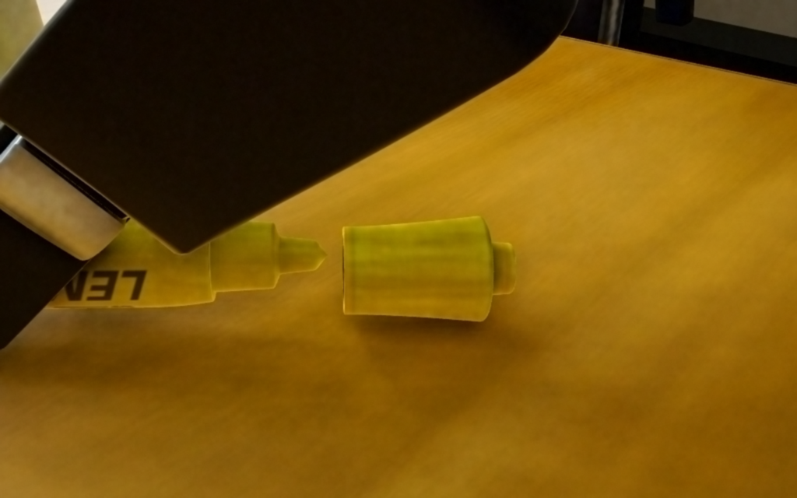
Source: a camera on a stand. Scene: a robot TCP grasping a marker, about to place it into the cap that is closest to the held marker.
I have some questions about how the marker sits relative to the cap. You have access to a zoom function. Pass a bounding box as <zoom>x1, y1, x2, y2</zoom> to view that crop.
<zoom>130, 170, 400, 440</zoom>
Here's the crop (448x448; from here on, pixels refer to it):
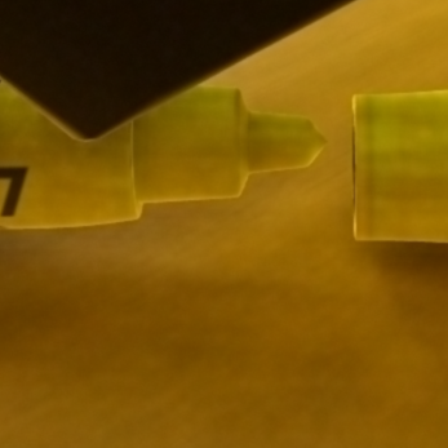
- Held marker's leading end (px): (327, 141)
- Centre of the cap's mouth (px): (354, 167)
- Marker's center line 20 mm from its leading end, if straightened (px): (130, 143)
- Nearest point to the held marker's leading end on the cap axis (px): (327, 167)
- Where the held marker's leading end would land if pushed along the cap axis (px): (354, 141)
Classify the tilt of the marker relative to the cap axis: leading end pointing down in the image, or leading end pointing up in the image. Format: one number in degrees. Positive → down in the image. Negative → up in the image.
0
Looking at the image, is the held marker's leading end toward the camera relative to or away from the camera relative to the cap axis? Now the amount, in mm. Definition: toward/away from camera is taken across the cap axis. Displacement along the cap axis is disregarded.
Hard to tell from this view: somewhere between 6 mm toward and 18 mm away. I'd look again from closer, or from another side.
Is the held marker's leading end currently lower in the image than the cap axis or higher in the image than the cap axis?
Higher
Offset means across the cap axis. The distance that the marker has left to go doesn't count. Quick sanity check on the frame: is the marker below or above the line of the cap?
Above
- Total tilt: 2°
